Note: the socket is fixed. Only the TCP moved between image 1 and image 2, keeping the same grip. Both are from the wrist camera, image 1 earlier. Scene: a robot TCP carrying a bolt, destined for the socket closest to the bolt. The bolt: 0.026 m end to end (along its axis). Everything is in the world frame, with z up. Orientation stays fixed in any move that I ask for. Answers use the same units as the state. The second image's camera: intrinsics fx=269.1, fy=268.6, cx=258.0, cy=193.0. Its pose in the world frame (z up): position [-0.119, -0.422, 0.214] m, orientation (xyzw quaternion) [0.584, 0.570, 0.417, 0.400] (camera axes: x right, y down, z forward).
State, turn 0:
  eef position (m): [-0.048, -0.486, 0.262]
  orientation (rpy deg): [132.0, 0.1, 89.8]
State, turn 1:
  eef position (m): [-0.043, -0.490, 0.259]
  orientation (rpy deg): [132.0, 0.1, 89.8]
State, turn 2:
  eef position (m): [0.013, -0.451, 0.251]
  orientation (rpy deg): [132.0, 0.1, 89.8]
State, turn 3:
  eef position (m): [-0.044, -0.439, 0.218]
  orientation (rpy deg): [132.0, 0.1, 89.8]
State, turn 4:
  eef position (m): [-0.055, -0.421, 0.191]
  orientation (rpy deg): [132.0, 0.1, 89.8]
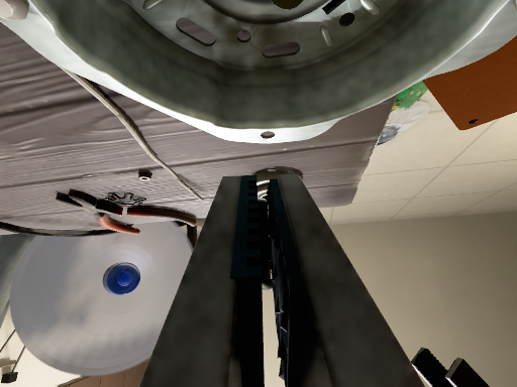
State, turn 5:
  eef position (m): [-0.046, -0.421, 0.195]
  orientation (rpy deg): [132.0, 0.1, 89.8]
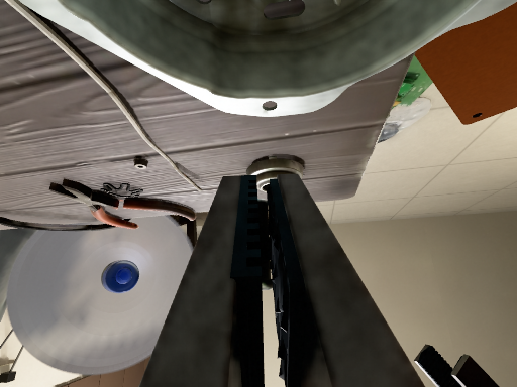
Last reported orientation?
[132.0, 0.1, 89.8]

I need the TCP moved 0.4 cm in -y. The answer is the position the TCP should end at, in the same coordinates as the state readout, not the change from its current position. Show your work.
Now at [-0.046, -0.421, 0.195]
Move by [0.000, -0.004, 0.000]
x: -0.046 + 0.000 = -0.046
y: -0.421 - 0.004 = -0.425
z: 0.195 + 0.000 = 0.195
Answer: [-0.046, -0.425, 0.195]
